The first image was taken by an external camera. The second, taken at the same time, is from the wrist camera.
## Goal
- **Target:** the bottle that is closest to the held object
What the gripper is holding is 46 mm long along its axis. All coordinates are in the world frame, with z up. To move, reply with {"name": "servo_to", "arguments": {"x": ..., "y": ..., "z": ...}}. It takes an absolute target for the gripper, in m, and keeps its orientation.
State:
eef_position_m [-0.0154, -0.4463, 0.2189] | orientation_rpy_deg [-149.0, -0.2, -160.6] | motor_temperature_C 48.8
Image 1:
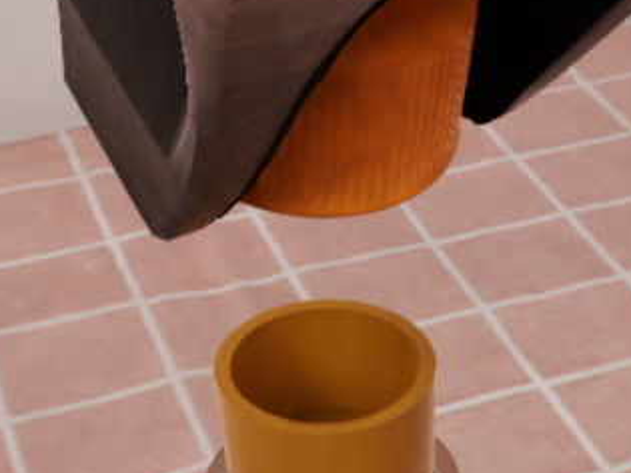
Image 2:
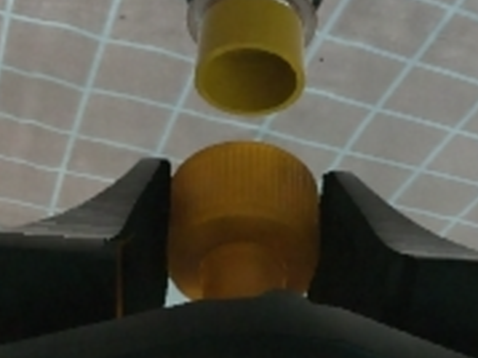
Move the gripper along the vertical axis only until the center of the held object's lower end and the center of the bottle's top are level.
{"name": "servo_to", "arguments": {"x": -0.0154, "y": -0.4463, "z": 0.1885}}
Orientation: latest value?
[-149.0, -0.2, -160.6]
